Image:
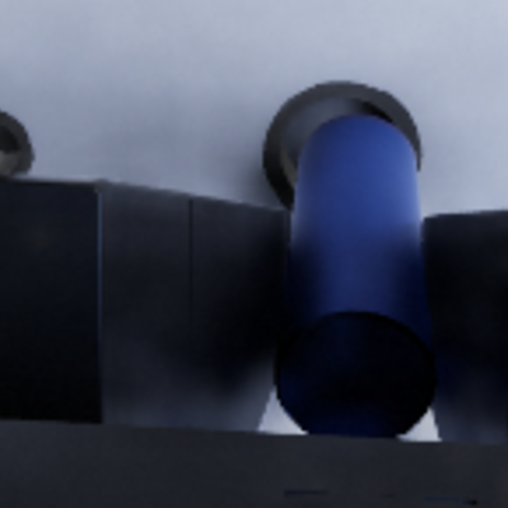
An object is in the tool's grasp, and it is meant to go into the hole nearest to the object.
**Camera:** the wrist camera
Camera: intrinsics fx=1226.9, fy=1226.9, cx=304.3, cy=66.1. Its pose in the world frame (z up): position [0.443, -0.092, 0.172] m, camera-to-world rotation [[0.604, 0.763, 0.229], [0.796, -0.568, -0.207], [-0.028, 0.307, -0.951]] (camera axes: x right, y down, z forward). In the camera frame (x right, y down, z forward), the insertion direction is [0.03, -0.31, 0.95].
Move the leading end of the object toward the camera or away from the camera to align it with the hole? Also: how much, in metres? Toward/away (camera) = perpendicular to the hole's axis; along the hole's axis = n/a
Toward, 0.0006 m
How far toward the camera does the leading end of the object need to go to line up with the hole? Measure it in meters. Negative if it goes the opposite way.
0.0006
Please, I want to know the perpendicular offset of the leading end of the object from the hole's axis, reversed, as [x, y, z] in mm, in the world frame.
[-1.7, -1.3, 0.0]
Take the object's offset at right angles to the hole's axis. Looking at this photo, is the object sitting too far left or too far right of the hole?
It's sitting too far right.
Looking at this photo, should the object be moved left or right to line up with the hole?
It should be moved left.
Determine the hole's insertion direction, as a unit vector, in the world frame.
[0.00, 0.00, -1.00]
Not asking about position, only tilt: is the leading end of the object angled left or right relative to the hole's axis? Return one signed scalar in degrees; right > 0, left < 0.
1
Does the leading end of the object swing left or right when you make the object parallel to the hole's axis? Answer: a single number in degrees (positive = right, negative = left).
-1
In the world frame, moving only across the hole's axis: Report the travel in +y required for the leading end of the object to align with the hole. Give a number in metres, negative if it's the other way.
-0.0013
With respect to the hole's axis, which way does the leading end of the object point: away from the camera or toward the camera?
Toward
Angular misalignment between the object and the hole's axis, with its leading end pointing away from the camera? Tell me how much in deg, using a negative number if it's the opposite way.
-3
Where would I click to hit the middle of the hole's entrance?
[342, 155]
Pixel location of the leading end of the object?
[357, 166]
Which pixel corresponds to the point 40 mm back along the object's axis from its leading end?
[356, 330]
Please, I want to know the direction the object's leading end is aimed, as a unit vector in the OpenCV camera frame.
[0.04, -0.35, 0.93]
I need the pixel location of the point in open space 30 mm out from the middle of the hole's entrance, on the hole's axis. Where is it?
[342, 254]
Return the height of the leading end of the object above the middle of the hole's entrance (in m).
0.0026 m
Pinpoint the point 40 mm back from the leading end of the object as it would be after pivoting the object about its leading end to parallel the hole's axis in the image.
[362, 314]
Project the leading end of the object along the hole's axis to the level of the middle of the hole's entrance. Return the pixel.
[357, 159]
